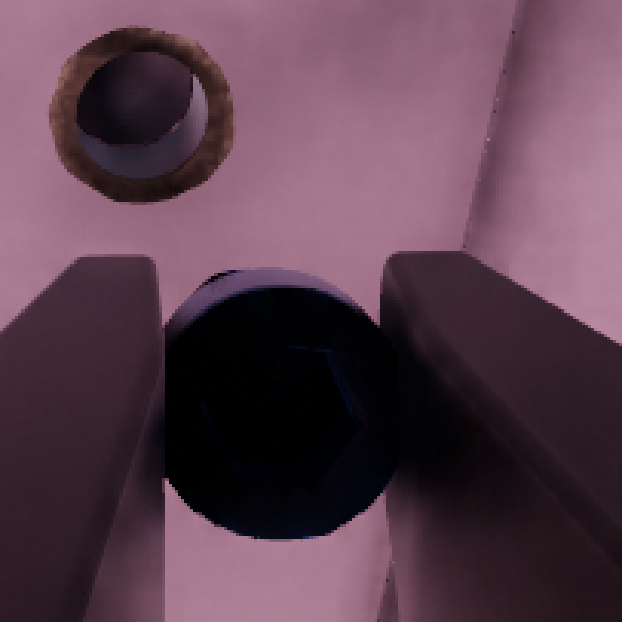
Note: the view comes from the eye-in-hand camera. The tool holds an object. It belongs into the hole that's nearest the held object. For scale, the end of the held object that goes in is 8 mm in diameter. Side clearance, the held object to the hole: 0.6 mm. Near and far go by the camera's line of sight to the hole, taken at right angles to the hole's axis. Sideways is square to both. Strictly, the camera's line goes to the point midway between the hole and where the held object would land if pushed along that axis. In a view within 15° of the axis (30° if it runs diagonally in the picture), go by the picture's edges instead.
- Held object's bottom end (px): (243, 333)
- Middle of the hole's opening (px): (142, 116)
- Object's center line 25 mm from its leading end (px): (275, 404)
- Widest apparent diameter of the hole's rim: 134 px
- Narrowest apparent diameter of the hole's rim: 129 px
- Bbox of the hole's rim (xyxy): [75, 51, 208, 181]
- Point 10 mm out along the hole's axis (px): (158, 154)
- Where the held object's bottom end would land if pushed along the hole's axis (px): (193, 221)

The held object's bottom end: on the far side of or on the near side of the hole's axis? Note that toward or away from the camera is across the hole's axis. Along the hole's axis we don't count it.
Far side

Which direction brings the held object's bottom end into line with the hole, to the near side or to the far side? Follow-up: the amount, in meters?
Near side, 0.0085 m

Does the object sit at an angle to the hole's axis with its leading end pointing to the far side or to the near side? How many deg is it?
Far side, 13°

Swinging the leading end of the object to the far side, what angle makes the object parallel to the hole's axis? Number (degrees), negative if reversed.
-13
